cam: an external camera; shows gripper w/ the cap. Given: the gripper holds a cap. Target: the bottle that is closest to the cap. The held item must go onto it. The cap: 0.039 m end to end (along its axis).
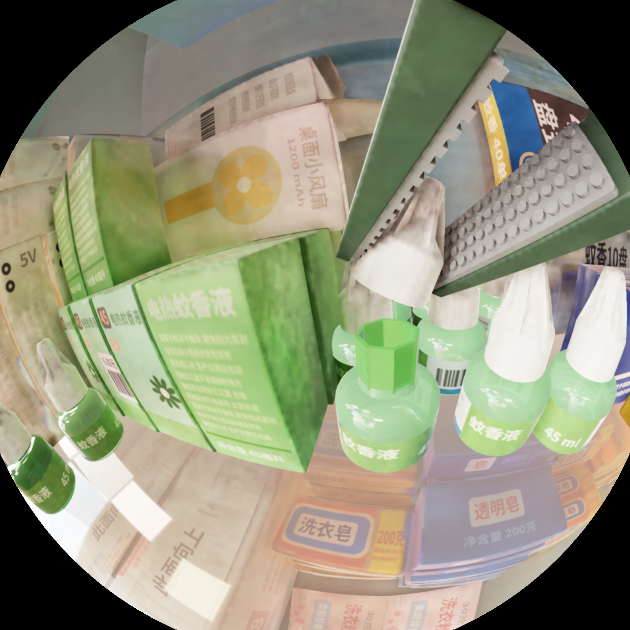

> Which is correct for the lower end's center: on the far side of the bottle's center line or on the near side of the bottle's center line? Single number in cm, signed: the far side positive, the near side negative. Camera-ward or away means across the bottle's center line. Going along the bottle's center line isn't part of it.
0.96

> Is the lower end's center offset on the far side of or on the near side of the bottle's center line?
Far side

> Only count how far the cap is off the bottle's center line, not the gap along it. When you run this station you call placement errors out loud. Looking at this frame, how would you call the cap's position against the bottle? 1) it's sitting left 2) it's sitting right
2

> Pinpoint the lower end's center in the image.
(389, 289)

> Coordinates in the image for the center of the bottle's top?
(387, 332)

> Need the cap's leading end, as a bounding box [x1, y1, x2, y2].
[352, 272, 425, 309]

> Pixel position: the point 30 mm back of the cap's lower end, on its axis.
(422, 205)

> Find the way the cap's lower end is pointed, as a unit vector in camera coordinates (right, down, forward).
[-0.30, 0.86, 0.41]

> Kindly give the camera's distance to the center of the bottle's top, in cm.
7.6 cm

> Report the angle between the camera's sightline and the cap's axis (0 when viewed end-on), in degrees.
78°

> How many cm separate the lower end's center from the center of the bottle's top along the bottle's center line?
1.11 cm

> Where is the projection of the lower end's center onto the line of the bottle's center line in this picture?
(386, 299)

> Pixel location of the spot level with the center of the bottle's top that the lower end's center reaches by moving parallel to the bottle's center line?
(390, 319)

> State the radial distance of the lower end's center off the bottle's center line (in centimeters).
0.97 cm
